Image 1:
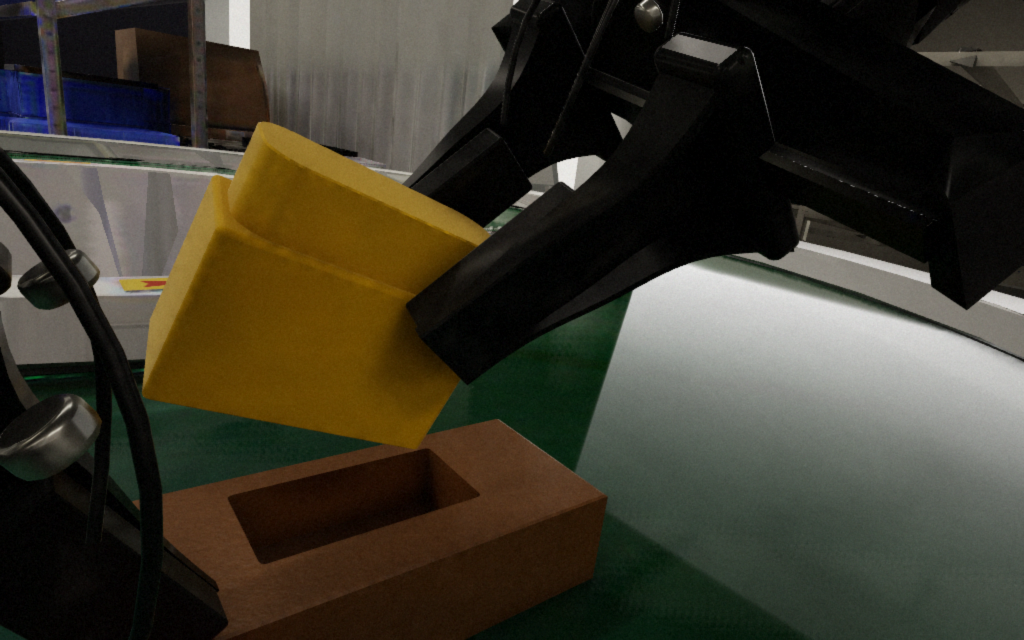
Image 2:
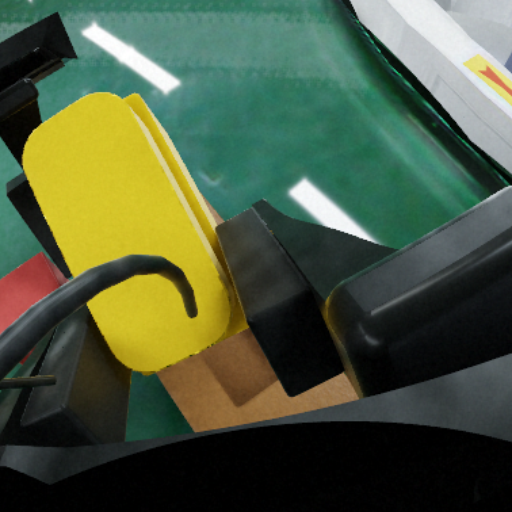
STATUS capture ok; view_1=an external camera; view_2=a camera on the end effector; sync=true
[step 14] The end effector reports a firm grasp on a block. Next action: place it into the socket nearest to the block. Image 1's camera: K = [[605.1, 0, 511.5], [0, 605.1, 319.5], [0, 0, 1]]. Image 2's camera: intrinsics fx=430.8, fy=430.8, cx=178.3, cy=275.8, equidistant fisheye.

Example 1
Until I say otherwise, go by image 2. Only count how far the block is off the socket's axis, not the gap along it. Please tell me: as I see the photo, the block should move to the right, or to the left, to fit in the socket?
To the right
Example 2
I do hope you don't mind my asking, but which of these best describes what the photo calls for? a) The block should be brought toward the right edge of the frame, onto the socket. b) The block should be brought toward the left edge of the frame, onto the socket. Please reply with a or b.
a
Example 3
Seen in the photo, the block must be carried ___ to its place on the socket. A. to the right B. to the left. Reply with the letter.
A
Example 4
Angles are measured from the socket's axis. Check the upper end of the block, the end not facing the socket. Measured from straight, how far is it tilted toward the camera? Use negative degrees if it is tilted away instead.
23°
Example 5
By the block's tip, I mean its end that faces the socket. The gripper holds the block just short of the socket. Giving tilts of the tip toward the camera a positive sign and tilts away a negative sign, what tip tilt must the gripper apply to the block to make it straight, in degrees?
+23°
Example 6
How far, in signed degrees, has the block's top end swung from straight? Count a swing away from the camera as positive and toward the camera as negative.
-23°
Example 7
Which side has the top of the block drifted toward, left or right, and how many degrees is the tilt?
Left, 7°
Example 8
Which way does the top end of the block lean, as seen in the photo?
Left
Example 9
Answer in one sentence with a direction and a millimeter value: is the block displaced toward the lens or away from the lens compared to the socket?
It is displaced 19 mm away from the lens.
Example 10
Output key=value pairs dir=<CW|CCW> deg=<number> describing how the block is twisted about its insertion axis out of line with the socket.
dir=CW deg=9
